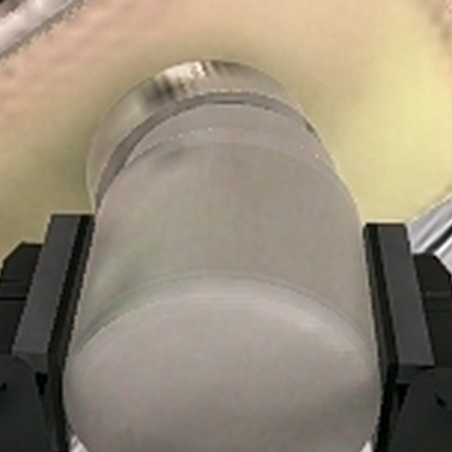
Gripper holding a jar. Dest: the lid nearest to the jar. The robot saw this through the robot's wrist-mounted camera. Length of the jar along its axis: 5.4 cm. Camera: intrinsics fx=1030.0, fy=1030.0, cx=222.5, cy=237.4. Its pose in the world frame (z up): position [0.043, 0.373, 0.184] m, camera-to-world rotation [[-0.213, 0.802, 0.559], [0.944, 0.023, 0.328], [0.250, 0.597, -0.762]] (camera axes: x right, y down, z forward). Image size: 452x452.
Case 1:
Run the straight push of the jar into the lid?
No. Tilt the jar's tail end 15 degrees right and 6 degrees away from the camera, pivoting on its leading end. Move the jar 0.003 m left and 0.003 m away from the camera. Then slide it straight in.
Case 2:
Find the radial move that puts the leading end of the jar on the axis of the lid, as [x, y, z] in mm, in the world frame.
[4.3, -0.3, 0.0]
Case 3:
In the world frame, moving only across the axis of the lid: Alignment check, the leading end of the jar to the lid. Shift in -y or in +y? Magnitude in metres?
0.000 m
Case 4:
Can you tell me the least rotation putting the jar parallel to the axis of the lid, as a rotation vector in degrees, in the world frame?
[-16, -3, 0]
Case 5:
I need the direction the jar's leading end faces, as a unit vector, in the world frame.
[-0.06, 0.28, -0.96]
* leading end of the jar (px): x=230, y=200
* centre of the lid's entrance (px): x=214, y=196
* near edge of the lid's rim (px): x=176, y=112
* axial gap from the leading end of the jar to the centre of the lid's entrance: 0.008 m
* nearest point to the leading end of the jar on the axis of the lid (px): x=223, y=218
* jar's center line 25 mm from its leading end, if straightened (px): x=268, y=284
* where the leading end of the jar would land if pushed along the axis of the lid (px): x=220, y=178
